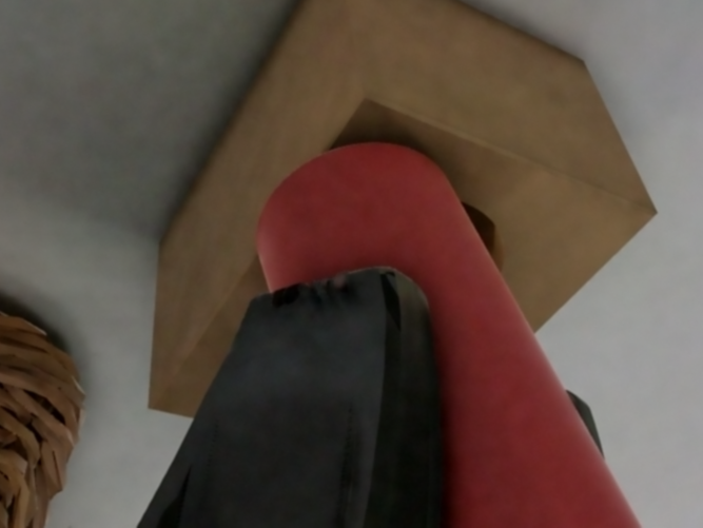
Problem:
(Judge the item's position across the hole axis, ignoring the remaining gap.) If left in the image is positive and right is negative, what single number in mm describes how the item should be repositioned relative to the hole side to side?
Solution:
-6.6 mm
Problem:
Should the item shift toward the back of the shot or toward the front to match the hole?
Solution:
Toward the back
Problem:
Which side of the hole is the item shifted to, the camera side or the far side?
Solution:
The camera side, 14.8 mm.
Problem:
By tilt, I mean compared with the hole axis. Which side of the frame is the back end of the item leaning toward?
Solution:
Right
